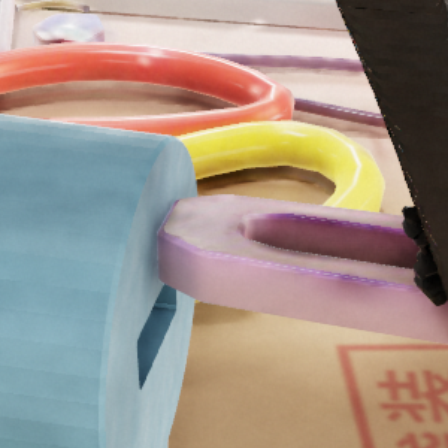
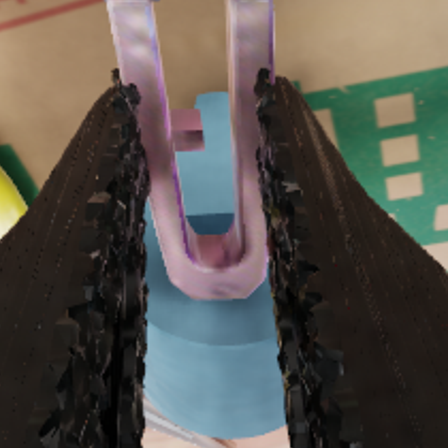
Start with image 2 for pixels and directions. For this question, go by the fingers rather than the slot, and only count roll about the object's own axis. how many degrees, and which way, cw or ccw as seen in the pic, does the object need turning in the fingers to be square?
2° ccw

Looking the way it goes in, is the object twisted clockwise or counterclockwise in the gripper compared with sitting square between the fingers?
It's twisted clockwise in the gripper.

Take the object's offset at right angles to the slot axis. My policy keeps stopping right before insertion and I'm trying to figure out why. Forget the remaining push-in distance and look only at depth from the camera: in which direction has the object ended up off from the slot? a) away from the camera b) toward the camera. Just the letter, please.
b

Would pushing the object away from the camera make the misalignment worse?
No

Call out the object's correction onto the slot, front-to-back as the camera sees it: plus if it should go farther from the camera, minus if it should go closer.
+11.4 mm

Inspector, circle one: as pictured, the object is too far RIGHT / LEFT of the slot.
Left

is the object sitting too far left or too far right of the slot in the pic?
too far left

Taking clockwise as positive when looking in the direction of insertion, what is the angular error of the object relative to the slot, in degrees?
2°

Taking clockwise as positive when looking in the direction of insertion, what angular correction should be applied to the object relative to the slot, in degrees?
-2°
